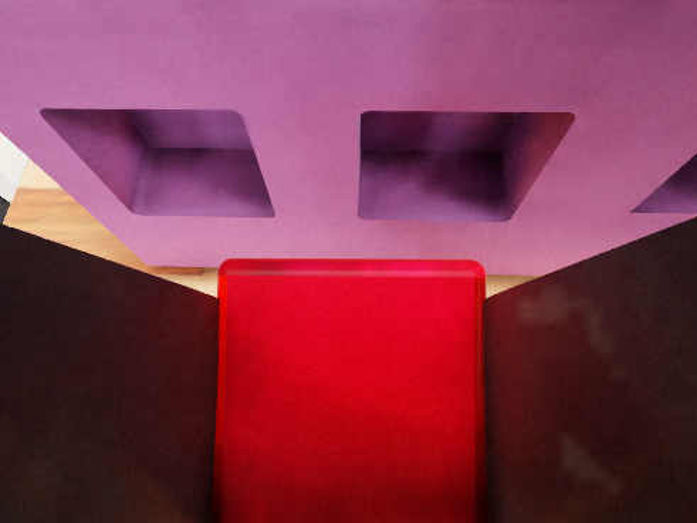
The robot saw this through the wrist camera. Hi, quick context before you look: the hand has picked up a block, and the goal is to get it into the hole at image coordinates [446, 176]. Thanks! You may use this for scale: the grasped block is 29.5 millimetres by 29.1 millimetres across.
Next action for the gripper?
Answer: Swing the block's back end 19 degrees nearer to the camera, pivoting on its leading end. Move the block 14.6 mm to the right and 11.2 mm further from the camera. Then guide it straight in.
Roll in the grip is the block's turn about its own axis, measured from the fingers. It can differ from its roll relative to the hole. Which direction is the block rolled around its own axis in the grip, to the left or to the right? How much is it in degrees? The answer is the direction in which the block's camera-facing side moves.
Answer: Left, 1 degree
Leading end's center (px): [353, 266]
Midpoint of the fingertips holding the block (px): [344, 338]
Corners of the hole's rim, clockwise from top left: [358, 110], [580, 112], [508, 222], [357, 219]
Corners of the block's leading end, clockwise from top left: [214, 256], [489, 257], [442, 273], [273, 272]
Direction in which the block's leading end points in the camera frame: [0.01, -1.00, 0.06]
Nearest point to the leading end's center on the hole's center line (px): [454, 293]
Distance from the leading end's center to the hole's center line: 18.4 mm
